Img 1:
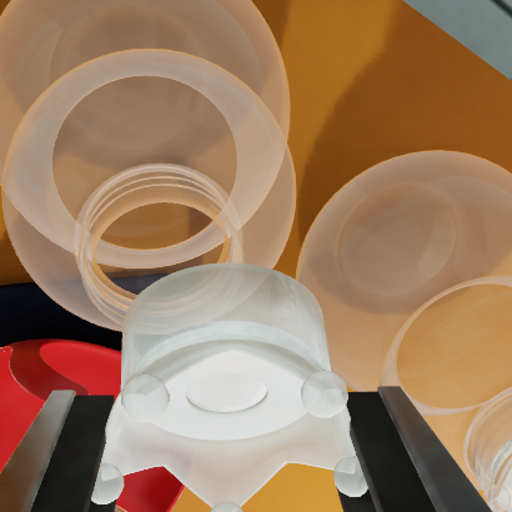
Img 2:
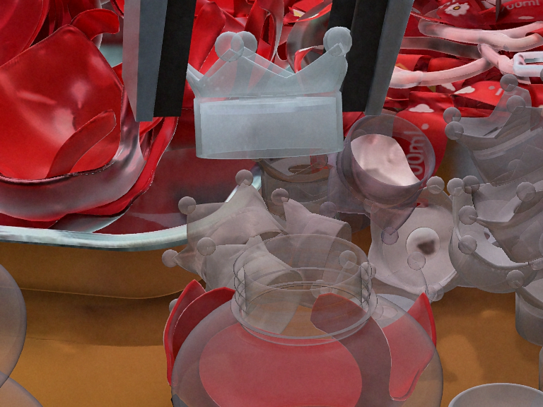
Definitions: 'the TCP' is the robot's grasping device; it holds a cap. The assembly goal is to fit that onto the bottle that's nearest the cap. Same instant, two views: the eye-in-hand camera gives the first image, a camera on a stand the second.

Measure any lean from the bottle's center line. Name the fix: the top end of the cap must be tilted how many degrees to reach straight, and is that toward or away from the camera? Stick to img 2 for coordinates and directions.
20 degrees toward the camera
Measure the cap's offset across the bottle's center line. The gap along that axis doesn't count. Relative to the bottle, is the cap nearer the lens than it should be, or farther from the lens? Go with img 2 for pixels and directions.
Nearer
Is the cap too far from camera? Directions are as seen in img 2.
No
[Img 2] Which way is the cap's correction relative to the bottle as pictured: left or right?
Right
